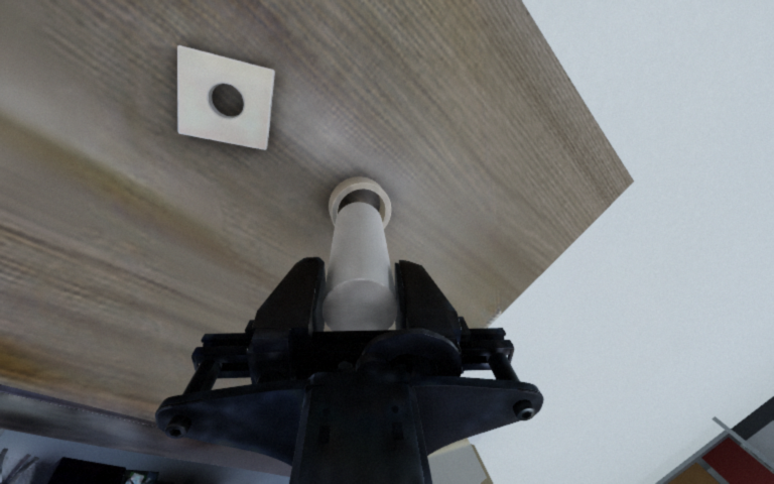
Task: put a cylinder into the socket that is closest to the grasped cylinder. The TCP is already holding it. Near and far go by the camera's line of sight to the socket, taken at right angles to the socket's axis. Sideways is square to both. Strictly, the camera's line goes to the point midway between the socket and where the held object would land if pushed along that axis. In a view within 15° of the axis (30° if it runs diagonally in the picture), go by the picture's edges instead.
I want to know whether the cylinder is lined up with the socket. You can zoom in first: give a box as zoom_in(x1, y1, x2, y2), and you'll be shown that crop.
zoom_in(290, 120, 490, 320)
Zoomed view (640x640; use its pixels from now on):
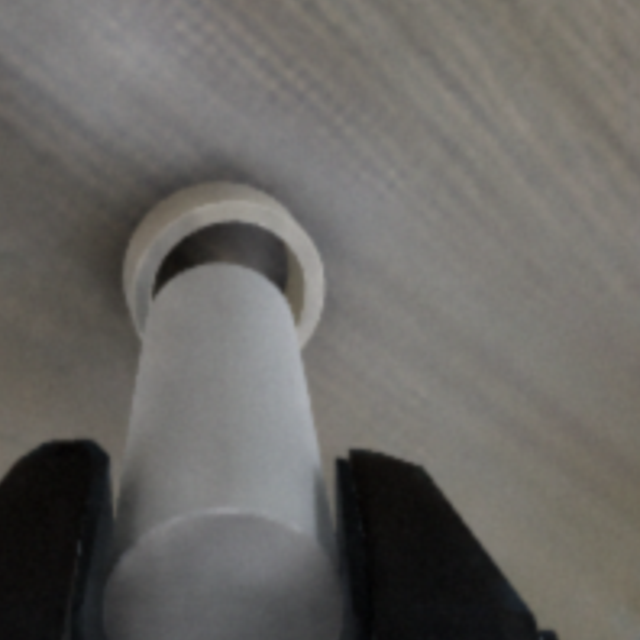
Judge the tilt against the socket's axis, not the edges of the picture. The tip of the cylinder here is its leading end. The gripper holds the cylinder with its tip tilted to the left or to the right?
The tip is tilted to the right.
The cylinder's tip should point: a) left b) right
a
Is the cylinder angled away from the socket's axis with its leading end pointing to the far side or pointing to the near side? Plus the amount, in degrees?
Far side, 5.3 degrees
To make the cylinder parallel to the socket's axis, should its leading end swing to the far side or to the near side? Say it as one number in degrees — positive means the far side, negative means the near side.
-5.3
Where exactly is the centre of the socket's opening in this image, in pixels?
(230, 297)
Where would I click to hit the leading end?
(220, 333)
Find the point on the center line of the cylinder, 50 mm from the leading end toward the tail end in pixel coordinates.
(221, 455)
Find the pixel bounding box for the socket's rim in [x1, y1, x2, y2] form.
[151, 221, 306, 369]
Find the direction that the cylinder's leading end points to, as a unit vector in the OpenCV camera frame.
[-0.08, -0.42, 0.90]
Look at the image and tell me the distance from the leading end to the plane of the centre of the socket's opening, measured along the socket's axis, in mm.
13.5 mm
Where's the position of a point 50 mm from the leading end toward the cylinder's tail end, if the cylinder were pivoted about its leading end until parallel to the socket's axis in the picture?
(278, 458)
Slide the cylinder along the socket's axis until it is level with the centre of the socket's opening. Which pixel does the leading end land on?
(208, 308)
